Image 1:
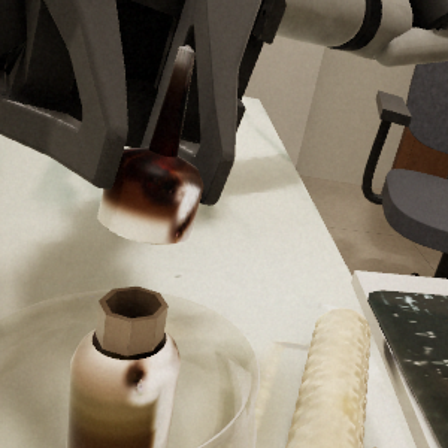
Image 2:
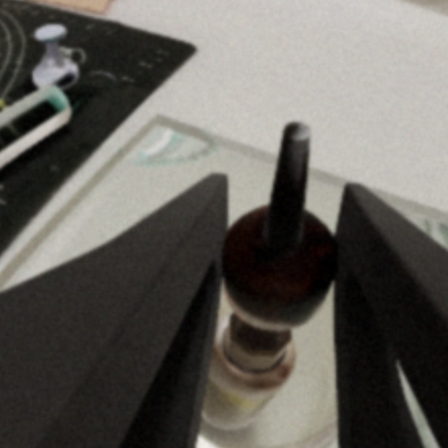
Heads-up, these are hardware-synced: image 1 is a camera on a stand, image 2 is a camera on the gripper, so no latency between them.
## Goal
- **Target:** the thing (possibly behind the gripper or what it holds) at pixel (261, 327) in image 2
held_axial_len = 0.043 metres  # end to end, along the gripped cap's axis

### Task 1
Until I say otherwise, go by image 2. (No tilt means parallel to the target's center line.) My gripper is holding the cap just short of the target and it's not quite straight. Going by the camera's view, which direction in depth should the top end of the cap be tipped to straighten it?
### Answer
Away from the camera

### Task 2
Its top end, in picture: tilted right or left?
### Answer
left

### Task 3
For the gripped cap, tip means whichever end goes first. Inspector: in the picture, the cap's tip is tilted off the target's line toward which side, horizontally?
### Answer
Right
